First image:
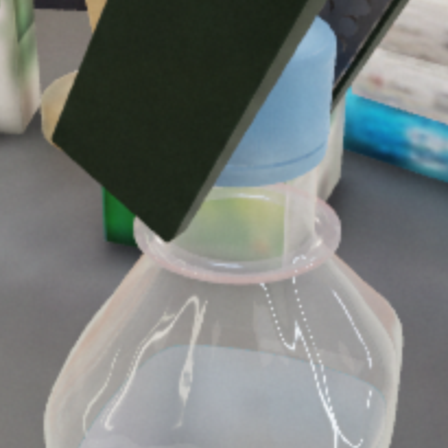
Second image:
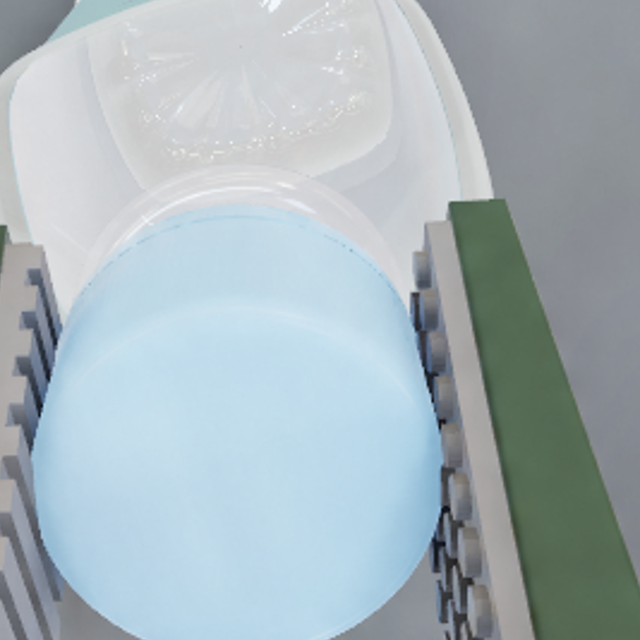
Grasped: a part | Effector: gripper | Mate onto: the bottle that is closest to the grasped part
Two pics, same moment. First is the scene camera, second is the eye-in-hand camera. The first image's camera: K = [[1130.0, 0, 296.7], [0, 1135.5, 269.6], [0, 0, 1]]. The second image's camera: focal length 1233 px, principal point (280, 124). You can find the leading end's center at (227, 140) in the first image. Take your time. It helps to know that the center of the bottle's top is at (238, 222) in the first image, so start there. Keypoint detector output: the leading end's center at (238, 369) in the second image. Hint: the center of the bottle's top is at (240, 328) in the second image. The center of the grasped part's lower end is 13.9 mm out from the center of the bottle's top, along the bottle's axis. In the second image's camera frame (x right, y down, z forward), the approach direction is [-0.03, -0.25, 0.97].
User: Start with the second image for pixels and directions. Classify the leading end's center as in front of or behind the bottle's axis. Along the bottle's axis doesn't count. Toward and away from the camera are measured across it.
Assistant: In front
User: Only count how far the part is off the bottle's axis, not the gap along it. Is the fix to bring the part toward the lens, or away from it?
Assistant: Away from the lens, 2.3 mm.
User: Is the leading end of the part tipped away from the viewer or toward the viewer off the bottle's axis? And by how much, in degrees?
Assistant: 2.8° toward
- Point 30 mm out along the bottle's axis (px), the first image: (241, 44)
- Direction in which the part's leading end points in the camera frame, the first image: [-0.09, 0.84, 0.54]
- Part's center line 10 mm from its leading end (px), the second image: (238, 430)
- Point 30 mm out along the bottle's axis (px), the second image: (240, 492)
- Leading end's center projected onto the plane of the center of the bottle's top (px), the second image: (239, 307)
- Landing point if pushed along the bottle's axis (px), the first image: (226, 218)
